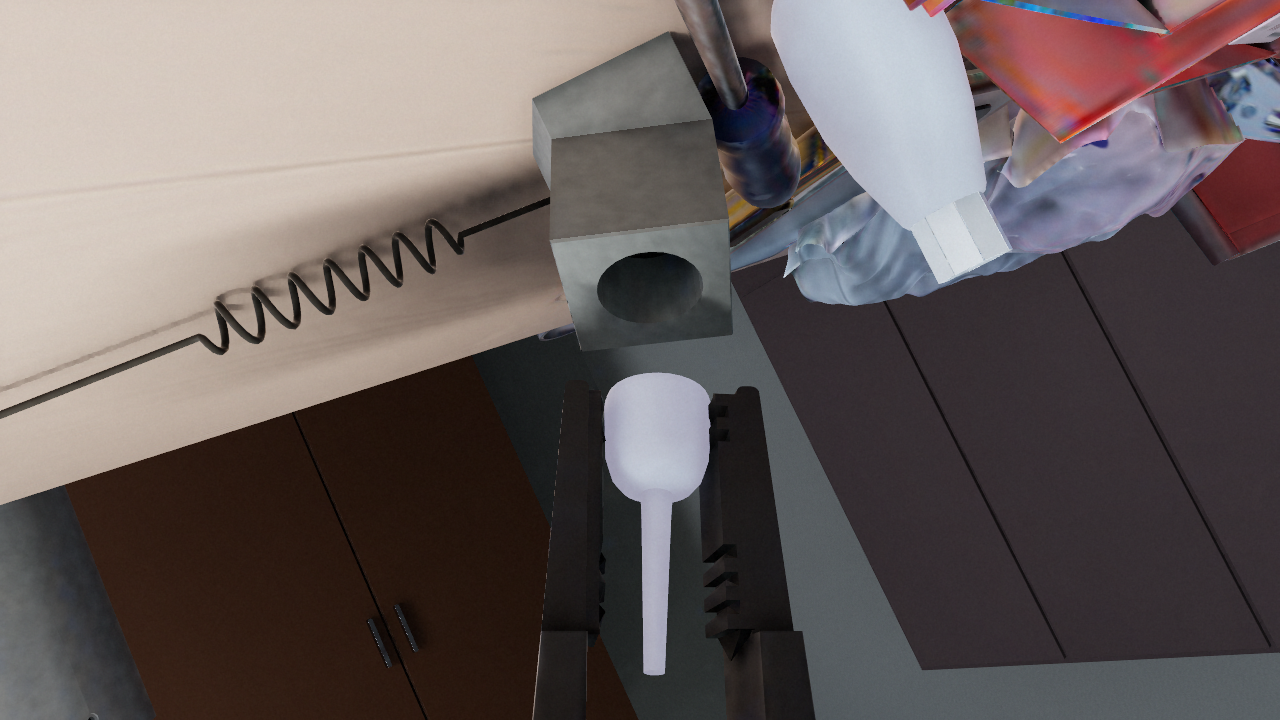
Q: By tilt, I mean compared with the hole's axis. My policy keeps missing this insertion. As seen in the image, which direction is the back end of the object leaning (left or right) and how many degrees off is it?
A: Left, 4 degrees
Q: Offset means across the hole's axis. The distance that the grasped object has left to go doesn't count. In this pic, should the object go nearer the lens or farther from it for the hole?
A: Nearer
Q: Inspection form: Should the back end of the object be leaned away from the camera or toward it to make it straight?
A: The back end should be leaned 2° toward the camera.
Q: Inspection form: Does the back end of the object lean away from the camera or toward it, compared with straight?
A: The back end leans 2° away from the camera.
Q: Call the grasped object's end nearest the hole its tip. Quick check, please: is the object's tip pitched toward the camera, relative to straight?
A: Yes
